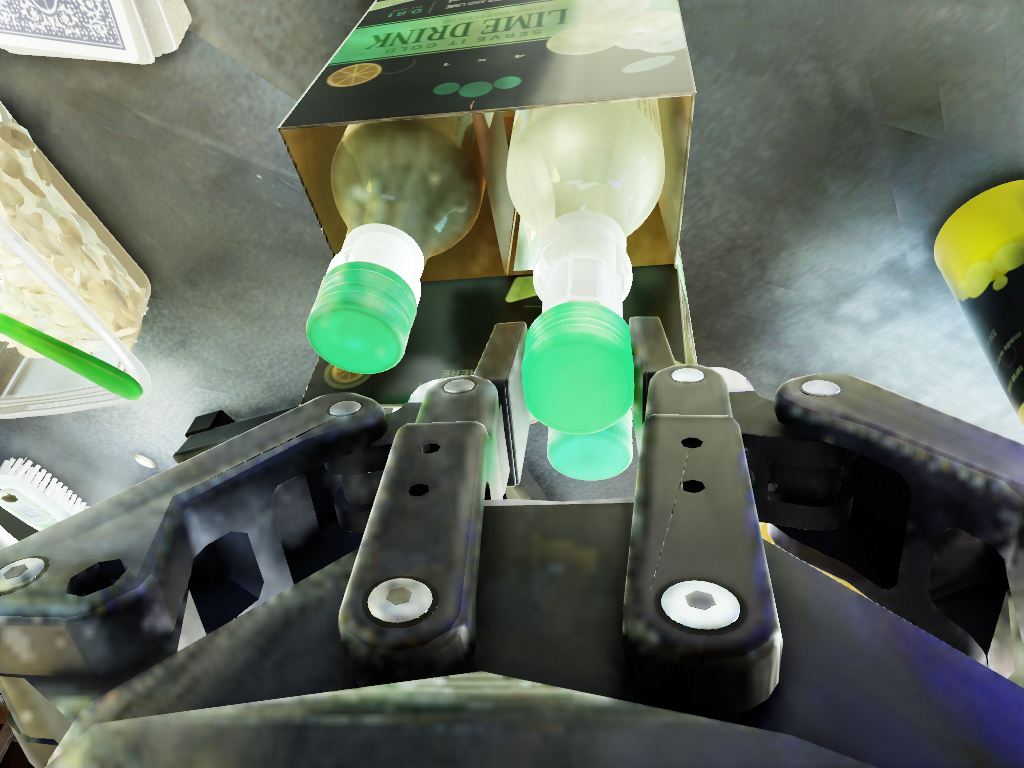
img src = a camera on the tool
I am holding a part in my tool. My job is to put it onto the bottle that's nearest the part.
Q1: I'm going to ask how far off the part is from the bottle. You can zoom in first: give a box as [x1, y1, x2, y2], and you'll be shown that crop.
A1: [480, 250, 680, 450]
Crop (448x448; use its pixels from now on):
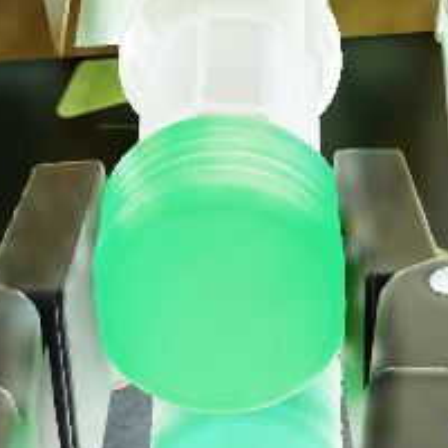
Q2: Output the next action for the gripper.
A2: Swing the part's rear end 17 degrees further from the camera, pivoting on its leading end. Then push it straight on.
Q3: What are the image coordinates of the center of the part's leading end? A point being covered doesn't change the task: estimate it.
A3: (222, 219)
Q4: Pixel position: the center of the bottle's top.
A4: (226, 170)
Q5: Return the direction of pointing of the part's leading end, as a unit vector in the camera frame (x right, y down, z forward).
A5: [0.11, -0.52, 0.85]
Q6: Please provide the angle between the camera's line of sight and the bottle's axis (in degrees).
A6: 43 degrees
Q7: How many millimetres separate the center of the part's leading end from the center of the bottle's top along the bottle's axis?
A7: 7.6 mm
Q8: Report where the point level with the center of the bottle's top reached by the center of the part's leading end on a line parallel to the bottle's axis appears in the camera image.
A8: (224, 168)
